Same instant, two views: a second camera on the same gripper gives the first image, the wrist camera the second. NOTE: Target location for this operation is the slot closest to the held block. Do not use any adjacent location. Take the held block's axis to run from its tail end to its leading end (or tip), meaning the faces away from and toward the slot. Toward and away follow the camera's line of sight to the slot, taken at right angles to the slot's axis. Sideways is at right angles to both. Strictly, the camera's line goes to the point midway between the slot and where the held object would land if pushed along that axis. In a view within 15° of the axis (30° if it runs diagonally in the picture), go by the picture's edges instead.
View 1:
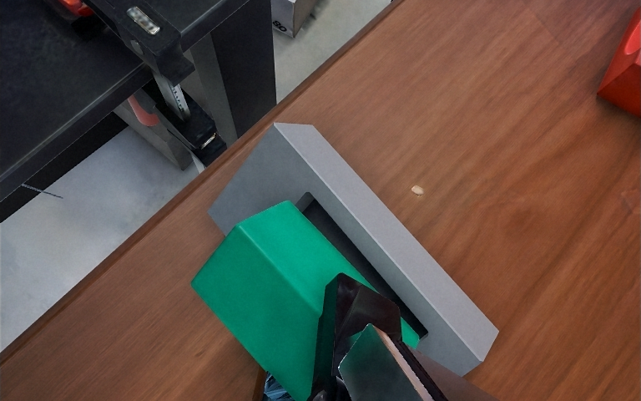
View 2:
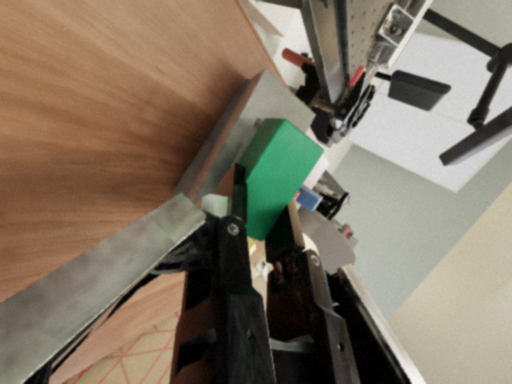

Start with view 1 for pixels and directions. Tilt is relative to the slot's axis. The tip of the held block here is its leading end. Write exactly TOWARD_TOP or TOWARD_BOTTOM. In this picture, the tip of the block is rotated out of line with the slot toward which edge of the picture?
TOWARD_TOP

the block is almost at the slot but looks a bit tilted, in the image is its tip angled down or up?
its tip is angled up.
